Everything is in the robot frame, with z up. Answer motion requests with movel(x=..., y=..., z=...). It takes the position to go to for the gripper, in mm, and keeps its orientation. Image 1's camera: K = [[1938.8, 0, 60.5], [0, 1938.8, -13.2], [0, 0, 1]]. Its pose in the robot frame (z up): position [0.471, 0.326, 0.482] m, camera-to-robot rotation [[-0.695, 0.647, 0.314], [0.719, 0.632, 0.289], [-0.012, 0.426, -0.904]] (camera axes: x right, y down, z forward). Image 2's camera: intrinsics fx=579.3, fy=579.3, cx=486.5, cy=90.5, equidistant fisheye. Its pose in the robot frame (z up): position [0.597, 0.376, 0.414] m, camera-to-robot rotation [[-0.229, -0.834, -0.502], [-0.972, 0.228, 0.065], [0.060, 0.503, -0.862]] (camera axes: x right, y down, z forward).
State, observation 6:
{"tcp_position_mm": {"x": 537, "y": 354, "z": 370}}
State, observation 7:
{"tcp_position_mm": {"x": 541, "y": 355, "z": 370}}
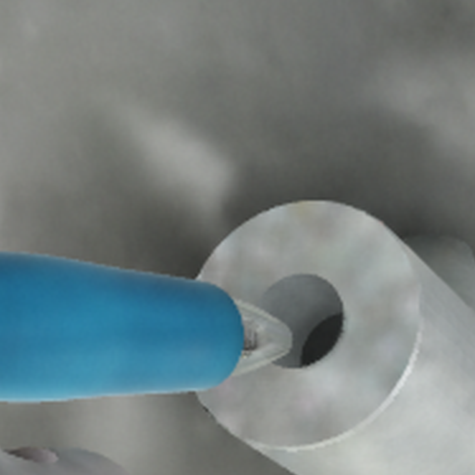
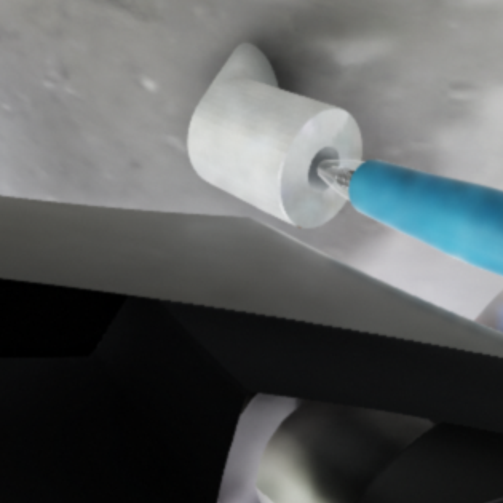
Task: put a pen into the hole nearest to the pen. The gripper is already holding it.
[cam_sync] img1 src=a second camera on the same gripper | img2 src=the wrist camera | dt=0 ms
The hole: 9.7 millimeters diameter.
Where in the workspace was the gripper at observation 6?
{"x": 537, "y": 354, "z": 370}
